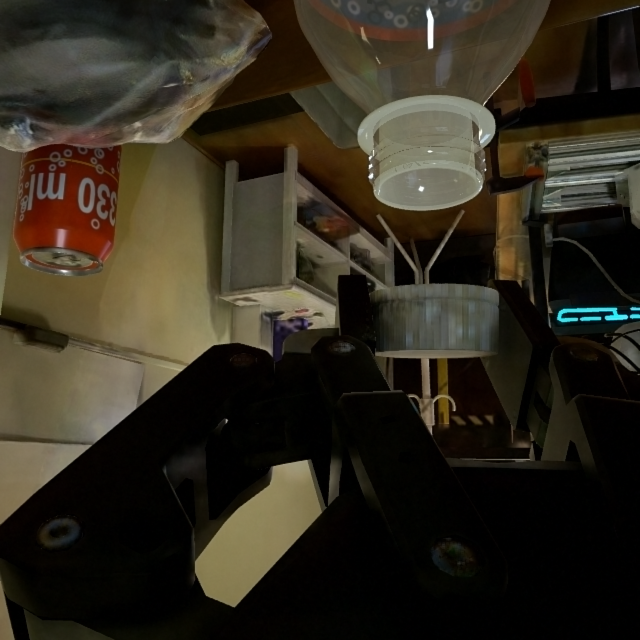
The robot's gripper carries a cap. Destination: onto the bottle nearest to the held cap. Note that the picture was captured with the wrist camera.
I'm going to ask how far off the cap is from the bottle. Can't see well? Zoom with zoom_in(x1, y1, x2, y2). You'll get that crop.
zoom_in(290, 80, 550, 340)
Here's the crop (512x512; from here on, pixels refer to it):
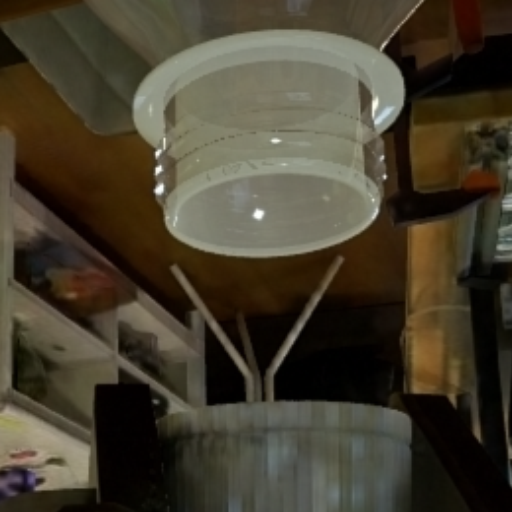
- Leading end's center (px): [281, 421]
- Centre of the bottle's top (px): [270, 216]
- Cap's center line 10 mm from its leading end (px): [282, 503]
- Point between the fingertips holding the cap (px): [261, 456]
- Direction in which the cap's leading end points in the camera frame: [0.01, -0.99, 0.12]
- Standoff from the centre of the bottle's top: 22.1 mm
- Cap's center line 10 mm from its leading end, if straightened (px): [284, 502]
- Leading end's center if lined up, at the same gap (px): [276, 397]
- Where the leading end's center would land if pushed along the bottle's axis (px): [275, 251]
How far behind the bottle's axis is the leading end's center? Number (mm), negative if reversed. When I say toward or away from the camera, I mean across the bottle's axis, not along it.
10.6
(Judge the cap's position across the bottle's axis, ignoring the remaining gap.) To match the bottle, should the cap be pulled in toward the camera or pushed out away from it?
Pulled in
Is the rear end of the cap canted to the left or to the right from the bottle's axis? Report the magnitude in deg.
1 degree left
